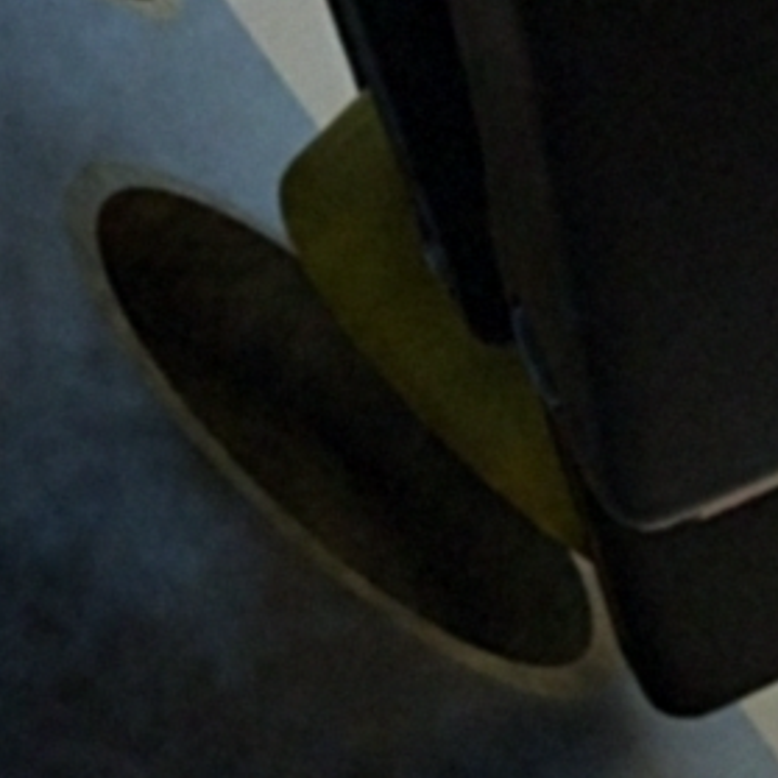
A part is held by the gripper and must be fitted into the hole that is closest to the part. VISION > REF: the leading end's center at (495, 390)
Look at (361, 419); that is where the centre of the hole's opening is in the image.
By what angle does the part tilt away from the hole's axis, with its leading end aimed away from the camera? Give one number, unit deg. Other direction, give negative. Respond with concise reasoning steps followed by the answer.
If it were straight, the part would be seen about 76° from end-on
It's seen about 76° from end-on
Its tail end leans 76 - 76 = 0°
Answer: 0
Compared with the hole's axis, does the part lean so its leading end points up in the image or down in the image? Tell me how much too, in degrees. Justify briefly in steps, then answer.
Leading end at (495, 390)
10 mm back along its center line: (597, 292)
If it were straight, that would be at (596, 291)
The difference has a component of 1.2 px down in the image
At about 14.33 px/mm, that's 1.2 / 14.33 = 0.1 mm
Its tail end leans asin(0.1 / 10) = 1° that way, so its leading end points up in the image
Answer: up, 1°
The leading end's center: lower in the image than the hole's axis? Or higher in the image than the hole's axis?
lower
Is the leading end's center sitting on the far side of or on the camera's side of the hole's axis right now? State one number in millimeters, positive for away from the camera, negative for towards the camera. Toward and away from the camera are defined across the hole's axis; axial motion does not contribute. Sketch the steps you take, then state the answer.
Leading end at (495, 390), hole at (361, 419)
Gap along the axis ≈ 5.8 mm
Pushed straight in, it lands at (437, 446)
Its miss has a component of 34.0 px away from the camera
Scale that way ≈ 4.38 px/mm
Offset = 34.0 / 4.38 = 7.8 mm
Answer: 7.8
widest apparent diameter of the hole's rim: 659 px
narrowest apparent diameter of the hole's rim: 204 px
